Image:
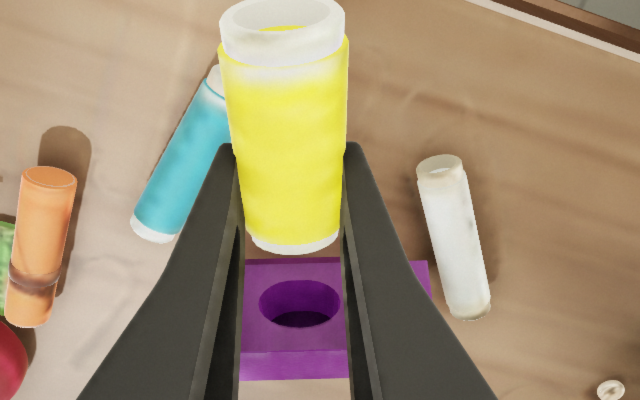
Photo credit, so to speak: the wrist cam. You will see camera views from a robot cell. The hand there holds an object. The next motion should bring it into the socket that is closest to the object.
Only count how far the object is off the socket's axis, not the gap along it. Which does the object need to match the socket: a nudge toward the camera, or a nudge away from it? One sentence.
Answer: It needs a nudge toward the camera.

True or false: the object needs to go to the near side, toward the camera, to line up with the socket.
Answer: True

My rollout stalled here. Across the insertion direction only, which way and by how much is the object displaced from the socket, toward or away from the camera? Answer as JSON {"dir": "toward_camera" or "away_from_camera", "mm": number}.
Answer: {"dir": "away_from_camera", "mm": 3}

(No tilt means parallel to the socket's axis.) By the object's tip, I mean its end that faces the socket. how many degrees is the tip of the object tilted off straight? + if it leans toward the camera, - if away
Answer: +9°

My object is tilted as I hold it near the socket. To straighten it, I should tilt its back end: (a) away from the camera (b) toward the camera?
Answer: b
